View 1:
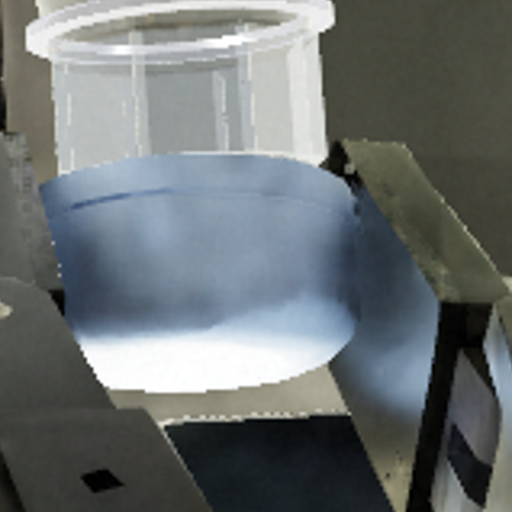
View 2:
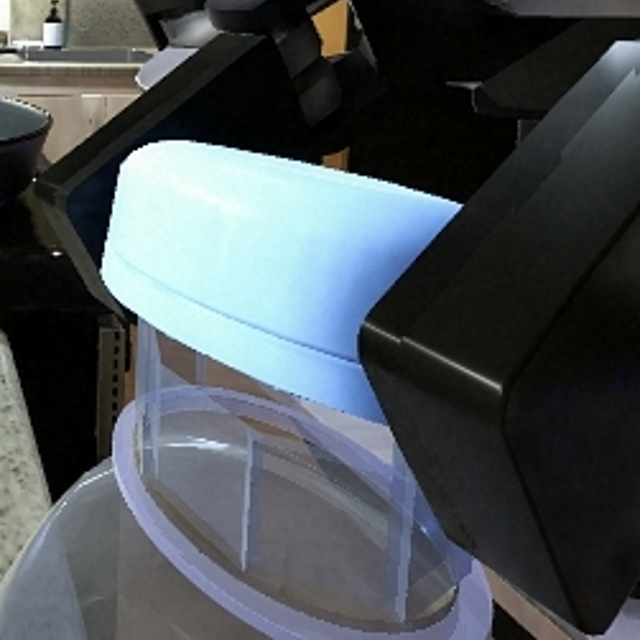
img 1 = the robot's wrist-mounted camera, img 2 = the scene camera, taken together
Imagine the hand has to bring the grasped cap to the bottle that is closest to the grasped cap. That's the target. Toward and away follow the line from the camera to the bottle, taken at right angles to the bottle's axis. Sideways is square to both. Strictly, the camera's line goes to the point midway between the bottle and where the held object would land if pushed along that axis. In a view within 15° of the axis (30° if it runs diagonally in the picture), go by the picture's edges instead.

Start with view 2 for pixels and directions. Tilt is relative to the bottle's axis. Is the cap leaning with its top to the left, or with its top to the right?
Top to the right
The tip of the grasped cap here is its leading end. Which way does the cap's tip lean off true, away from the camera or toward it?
Toward
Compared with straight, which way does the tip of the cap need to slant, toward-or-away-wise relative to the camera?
Away from the camera
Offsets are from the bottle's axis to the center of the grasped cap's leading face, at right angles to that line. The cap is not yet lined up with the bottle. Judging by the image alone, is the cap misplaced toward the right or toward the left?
Toward the left
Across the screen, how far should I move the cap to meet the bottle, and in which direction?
0.9 mm to the right
